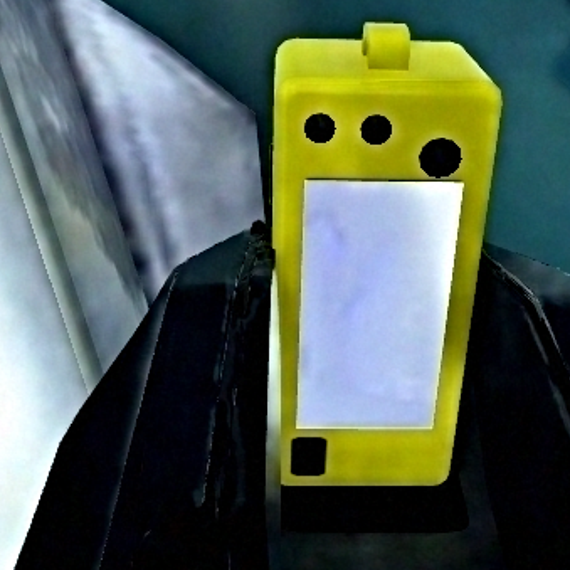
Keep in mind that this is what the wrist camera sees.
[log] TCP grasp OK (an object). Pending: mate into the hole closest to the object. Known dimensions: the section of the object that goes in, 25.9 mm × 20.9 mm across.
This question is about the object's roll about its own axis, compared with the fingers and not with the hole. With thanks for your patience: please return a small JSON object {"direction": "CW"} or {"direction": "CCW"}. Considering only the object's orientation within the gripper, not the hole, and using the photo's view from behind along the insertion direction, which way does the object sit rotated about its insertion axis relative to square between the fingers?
{"direction": "CCW"}
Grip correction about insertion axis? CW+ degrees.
+2.4°
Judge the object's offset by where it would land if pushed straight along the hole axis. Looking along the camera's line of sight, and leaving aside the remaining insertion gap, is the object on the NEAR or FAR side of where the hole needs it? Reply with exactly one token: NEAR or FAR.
FAR
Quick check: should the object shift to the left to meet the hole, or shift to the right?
It should shift to the right.
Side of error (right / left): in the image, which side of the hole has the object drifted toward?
Left
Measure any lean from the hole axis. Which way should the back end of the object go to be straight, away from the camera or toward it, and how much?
Toward the camera, 4.7 degrees.
